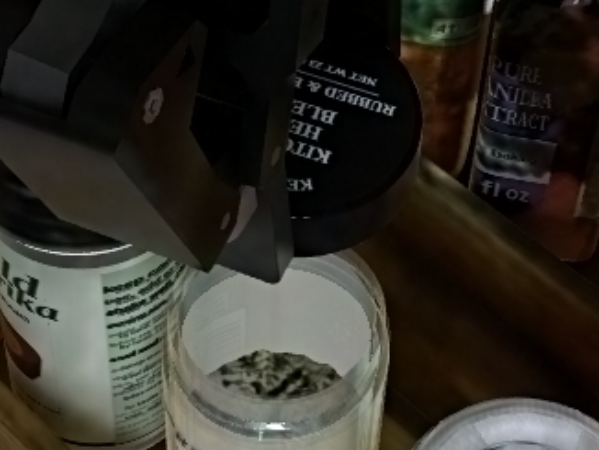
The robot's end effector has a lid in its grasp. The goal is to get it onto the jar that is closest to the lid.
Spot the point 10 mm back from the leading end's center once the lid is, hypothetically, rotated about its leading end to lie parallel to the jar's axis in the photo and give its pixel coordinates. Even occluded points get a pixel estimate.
(298, 118)
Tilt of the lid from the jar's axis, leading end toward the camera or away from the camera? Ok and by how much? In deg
away, 7°
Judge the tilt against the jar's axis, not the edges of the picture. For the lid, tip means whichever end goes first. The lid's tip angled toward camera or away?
away
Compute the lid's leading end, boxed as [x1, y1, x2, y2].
[173, 54, 419, 258]
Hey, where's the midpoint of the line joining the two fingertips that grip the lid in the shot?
(293, 157)
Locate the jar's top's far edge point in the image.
(280, 225)
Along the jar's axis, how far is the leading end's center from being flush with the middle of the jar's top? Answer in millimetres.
24.2 mm
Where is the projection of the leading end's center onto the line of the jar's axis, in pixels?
(279, 237)
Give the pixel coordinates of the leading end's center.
(297, 152)
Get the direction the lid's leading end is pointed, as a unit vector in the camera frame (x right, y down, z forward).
[-0.11, 0.59, 0.80]
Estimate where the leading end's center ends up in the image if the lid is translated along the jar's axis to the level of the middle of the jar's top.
(294, 226)
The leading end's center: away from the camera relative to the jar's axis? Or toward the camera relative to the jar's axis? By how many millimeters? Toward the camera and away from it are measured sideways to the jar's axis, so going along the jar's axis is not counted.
away, 21.7 mm
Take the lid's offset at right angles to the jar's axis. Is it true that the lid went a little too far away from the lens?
Yes
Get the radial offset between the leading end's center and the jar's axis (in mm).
21.9 mm
